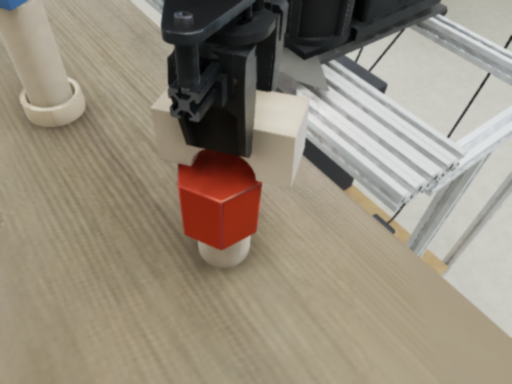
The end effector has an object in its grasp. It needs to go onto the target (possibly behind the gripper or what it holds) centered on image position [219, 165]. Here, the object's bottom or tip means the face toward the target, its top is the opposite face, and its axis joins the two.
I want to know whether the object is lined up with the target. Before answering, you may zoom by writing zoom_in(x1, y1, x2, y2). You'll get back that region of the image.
zoom_in(100, 70, 350, 320)
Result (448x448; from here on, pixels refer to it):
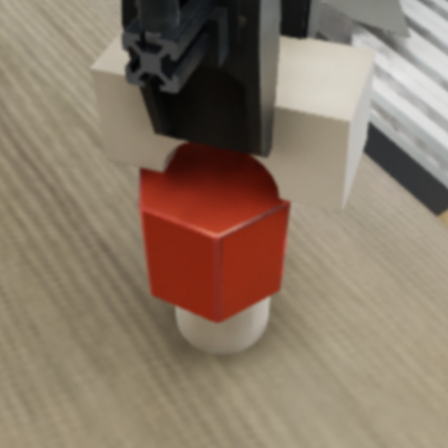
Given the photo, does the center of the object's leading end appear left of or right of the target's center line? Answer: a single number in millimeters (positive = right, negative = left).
6.4
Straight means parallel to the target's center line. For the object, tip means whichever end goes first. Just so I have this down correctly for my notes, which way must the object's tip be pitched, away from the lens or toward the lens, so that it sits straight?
Away
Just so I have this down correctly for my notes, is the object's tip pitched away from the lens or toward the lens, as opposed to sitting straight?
Toward
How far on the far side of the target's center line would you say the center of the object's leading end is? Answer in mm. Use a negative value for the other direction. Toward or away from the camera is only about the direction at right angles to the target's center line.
4.8
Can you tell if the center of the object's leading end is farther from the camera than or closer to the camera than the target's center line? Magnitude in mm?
4.8 mm farther
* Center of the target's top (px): (214, 172)
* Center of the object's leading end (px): (238, 150)
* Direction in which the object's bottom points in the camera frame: [-0.04, 0.70, 0.71]
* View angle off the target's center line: 43°
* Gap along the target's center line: 3.2 mm
